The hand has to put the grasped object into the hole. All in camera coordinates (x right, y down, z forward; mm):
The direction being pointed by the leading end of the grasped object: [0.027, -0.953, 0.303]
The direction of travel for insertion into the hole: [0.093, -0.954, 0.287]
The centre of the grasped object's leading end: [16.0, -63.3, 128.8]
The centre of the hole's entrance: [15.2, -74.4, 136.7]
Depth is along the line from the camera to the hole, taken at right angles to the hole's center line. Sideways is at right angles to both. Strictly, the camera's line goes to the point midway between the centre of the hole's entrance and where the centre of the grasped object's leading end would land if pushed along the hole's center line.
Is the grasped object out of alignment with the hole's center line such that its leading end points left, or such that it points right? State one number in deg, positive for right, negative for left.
-4

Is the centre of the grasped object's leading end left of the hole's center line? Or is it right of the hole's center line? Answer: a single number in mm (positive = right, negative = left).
+2

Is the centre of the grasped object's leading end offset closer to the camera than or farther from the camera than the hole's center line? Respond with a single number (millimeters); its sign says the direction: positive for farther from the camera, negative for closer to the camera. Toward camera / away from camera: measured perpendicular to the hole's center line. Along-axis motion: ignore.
-4

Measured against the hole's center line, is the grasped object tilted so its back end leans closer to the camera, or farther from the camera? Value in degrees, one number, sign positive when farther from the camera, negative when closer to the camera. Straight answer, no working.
-1
